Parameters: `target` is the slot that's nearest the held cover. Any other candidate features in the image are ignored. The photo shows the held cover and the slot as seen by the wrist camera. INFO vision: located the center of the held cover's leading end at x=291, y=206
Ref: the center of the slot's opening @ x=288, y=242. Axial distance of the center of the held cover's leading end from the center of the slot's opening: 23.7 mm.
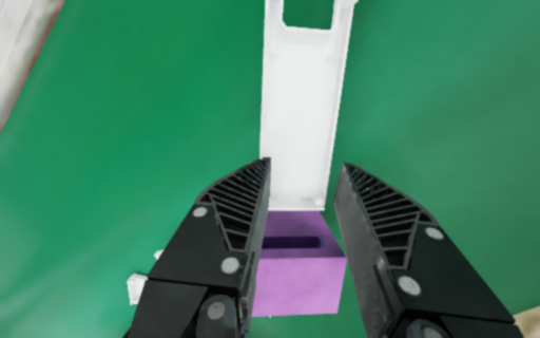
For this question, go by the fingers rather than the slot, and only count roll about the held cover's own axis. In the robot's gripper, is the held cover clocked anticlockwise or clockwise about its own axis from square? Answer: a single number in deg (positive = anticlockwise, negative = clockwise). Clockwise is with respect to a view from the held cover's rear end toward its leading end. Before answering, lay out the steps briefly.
Across its leading end, its midline runs from x=257, y=206 to x=324, y=206
Square in the fingers, that would run from x=258, y=203 to x=325, y=209
So it's rolled about 11° anticlockwise
=> 11
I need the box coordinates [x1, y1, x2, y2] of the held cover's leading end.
[257, 202, 324, 210]
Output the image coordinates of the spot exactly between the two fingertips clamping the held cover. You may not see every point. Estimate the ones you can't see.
x=293, y=179
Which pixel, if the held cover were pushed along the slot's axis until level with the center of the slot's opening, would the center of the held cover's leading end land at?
x=288, y=242
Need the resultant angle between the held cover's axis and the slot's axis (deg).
1
